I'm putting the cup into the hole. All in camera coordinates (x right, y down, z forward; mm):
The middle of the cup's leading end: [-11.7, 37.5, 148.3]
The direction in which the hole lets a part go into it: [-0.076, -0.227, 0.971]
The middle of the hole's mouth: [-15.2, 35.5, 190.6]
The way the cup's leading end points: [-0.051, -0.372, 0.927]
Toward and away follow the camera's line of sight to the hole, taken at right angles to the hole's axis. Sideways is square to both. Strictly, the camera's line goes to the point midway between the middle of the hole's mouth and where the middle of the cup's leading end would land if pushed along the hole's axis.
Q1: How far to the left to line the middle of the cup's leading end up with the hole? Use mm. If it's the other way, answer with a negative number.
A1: 0
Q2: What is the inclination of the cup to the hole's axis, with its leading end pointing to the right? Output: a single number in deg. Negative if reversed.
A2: 1
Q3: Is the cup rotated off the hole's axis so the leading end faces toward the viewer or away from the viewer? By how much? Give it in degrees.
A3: 9 degrees toward
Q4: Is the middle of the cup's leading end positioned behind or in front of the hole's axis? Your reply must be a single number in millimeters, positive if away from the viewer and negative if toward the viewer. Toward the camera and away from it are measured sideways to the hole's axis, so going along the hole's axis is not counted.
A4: -8
